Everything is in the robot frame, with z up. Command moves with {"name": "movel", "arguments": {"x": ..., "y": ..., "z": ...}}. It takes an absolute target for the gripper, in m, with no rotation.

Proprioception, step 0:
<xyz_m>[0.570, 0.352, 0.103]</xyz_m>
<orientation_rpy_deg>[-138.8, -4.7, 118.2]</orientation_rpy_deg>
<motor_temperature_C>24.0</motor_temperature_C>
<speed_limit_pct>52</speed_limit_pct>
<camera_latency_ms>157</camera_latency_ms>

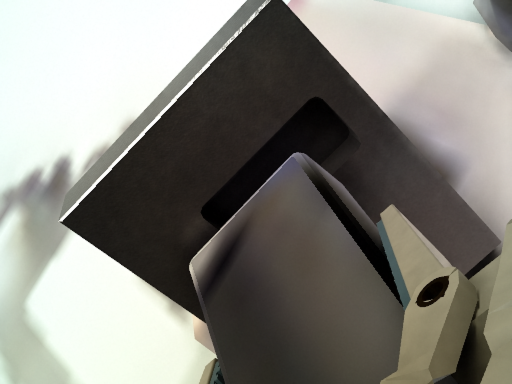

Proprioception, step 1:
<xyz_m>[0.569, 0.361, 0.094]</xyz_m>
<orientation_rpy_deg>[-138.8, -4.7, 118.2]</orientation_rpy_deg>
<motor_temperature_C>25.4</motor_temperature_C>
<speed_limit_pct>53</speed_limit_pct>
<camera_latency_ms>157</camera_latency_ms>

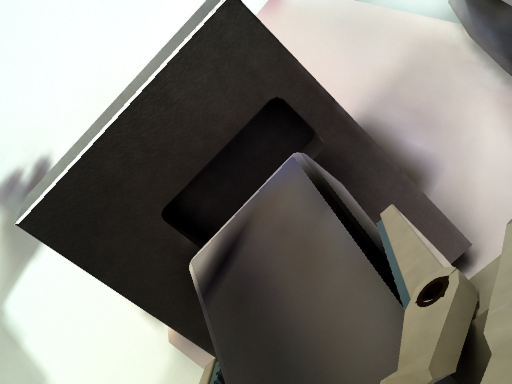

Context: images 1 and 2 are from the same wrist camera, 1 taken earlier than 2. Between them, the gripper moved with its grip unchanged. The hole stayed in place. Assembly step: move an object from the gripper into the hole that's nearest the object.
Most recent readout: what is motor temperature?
25.4 C
